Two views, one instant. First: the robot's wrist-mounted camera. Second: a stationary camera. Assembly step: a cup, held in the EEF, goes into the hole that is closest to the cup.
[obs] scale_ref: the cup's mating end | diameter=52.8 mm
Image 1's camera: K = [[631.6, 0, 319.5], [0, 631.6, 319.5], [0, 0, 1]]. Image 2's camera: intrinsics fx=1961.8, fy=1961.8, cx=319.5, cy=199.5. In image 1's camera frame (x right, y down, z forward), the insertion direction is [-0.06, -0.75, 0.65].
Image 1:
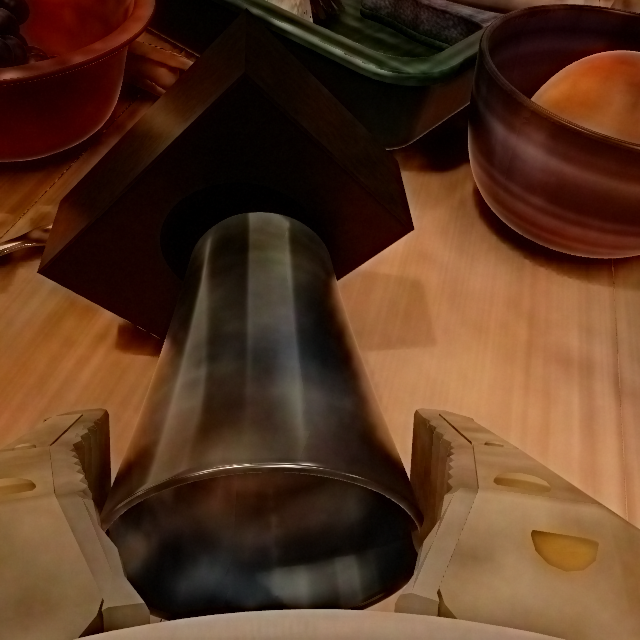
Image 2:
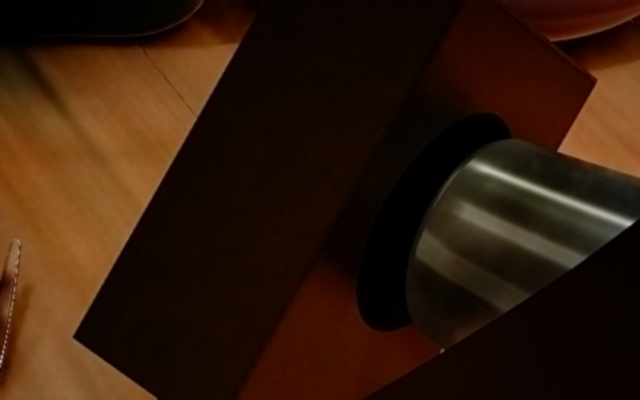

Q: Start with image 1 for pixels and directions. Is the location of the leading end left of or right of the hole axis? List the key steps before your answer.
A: Leading end at (261, 267), hole at (240, 247)
Gap along the axis ≈ 4.3 mm
Pushed straight in, it lands at (261, 258)
Its miss has a component of 20.8 px right
Scale that way ≈ 2.91 px/mm
Offset = 20.8 / 2.91 = 7.1 mm
=> right
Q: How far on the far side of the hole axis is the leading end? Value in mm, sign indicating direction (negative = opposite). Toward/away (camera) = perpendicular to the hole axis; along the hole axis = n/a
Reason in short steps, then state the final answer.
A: Image 1: leading end at (261, 267), hole at (240, 247)
Image 2: leading end at (469, 236), hole at (437, 223)
Let g be the gap along the axis, d the offset away from image 1's camera, and s the offset to the right in image 1
s ≈ 7.1 mm
In image 1 it looks 6.6 mm out along the axis: 0.67 g + 0.74 d - 0.02 s = 6.6
In image 2 it looks -1.2 mm across the axis (down is positive): 0.71 d - 0.7 s = -1.2
Solving: g = 4.2 mm, d = 5.3 mm
=> 5.3
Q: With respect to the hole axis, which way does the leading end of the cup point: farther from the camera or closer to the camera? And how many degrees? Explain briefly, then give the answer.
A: If it were straight, the cup would be seen about 44° from end-on
It's seen about 38° from end-on
Its back end leans 44 - 38 = 6° closer to the camera, so its leading end points farther from the camera
=> farther, 6 degrees
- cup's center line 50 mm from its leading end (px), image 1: (260, 374)
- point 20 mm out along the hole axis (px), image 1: (239, 289)
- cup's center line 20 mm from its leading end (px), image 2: (542, 272)
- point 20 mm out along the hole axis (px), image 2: (509, 267)
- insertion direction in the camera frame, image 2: [-0.75, -0.46, 0.48]
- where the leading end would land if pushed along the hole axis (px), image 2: (454, 227)
